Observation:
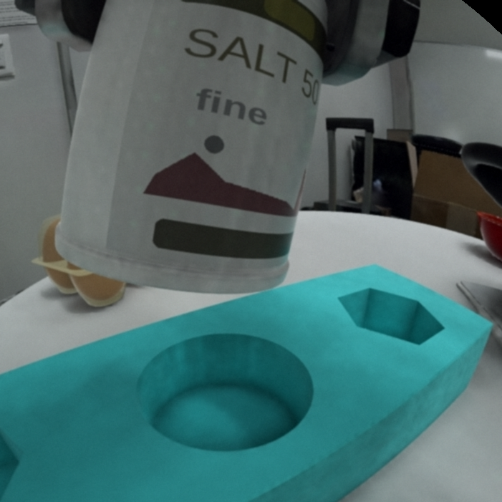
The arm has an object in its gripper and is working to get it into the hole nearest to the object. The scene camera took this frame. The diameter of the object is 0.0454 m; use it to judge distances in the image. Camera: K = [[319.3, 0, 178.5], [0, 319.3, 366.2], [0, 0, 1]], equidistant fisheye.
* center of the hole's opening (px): [224, 379]
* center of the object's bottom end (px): [172, 246]
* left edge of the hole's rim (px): [135, 386]
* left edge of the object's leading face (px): [61, 235]
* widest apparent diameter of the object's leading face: 232 px
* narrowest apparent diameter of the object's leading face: 67 px
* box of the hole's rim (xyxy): [136, 333, 313, 451]
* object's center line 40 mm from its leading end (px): [205, 49]
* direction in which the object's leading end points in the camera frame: [-0.15, 0.79, 0.59]
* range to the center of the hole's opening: 8.3 cm
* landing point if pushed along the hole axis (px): [189, 388]
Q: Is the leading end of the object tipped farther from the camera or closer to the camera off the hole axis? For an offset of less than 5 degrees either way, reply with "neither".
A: neither
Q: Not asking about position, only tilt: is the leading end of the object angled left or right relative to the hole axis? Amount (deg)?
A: left, 15 degrees
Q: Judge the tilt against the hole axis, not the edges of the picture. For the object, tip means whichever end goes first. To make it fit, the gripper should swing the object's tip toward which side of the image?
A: Right
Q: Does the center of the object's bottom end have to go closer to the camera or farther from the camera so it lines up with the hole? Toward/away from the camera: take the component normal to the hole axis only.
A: farther
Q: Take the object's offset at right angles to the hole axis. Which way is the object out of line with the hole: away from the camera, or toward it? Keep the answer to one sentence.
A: It is out of line toward the camera.
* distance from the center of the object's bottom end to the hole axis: 9.4 mm
